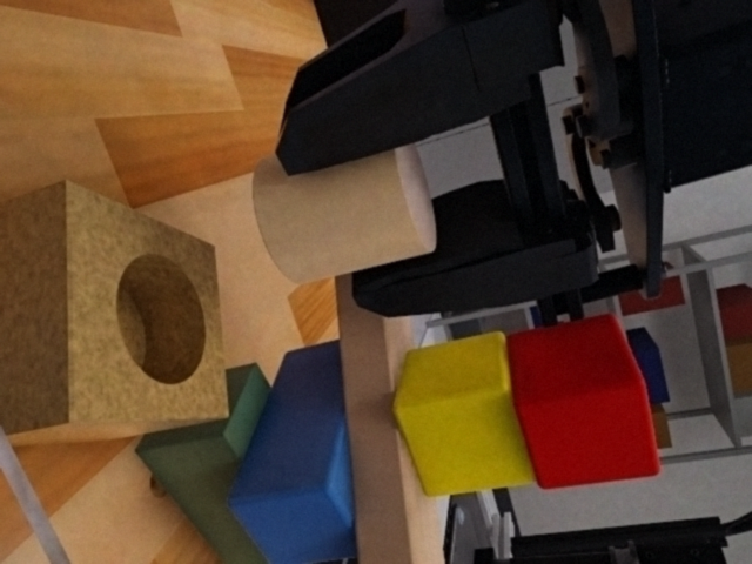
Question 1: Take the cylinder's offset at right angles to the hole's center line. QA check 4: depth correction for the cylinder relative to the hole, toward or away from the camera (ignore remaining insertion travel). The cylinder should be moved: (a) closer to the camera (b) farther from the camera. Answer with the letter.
a
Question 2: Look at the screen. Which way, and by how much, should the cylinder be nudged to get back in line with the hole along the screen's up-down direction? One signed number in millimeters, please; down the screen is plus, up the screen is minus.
+13.7 mm
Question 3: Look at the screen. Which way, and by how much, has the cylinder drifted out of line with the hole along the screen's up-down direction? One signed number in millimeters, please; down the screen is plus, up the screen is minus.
-13.7 mm
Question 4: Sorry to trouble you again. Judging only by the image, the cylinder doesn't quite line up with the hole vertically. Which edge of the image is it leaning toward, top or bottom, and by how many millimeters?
Top, 13.7 mm
